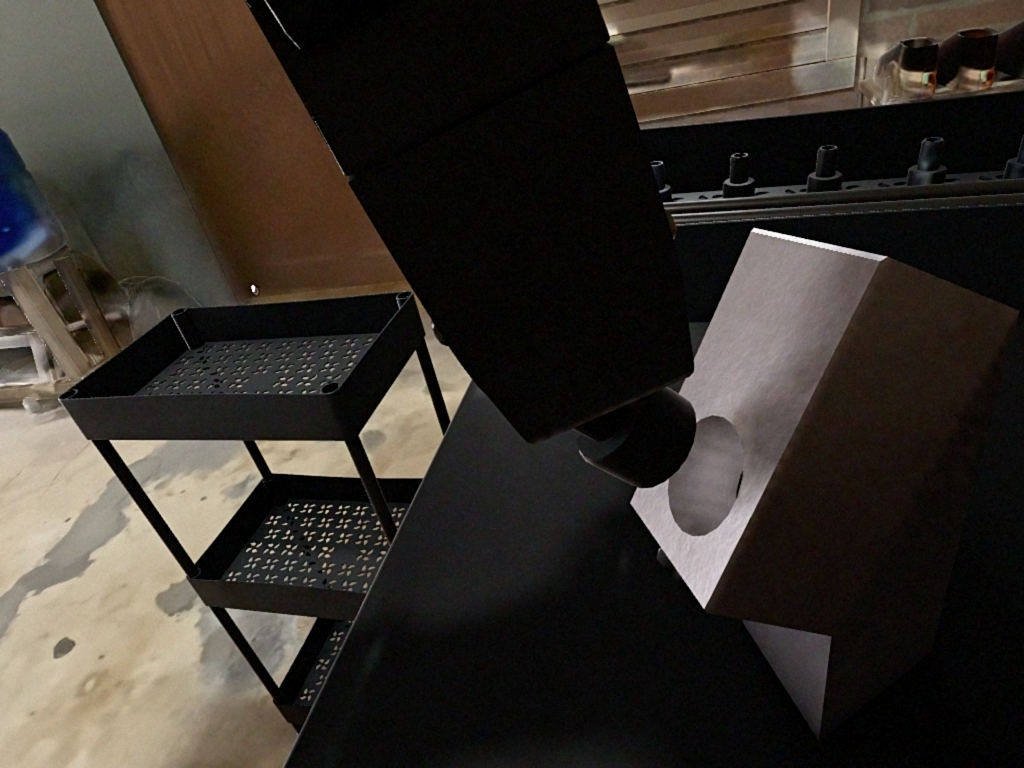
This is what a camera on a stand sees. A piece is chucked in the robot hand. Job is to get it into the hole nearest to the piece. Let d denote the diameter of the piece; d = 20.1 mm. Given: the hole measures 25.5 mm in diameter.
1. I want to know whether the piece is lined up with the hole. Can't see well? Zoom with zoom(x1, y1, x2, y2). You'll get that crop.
zoom(560, 280, 860, 580)
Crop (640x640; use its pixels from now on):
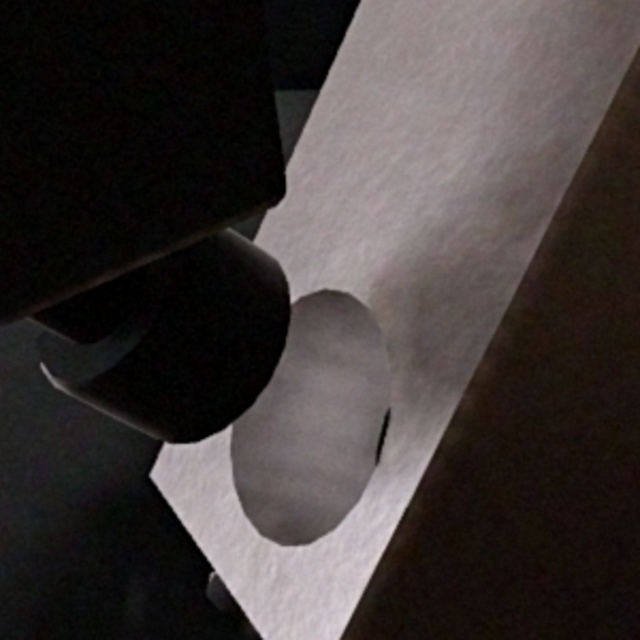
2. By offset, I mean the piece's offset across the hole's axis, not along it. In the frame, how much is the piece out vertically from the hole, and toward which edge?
4.2 mm, toward the top edge
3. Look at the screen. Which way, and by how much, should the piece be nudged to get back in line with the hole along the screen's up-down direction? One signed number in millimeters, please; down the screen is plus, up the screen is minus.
+4.2 mm
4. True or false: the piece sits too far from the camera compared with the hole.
False
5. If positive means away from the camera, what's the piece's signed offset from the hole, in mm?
-2.8 mm
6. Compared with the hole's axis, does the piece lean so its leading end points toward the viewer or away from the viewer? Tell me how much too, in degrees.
9° away
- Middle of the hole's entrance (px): (304, 415)
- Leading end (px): (213, 346)
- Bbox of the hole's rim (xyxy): [231, 289, 391, 545]
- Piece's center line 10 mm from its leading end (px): (135, 302)
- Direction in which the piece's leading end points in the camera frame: [0.80, 0.43, 0.41]
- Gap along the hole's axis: 13.2 mm
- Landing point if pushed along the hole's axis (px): (331, 378)
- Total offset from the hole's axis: 5.0 mm
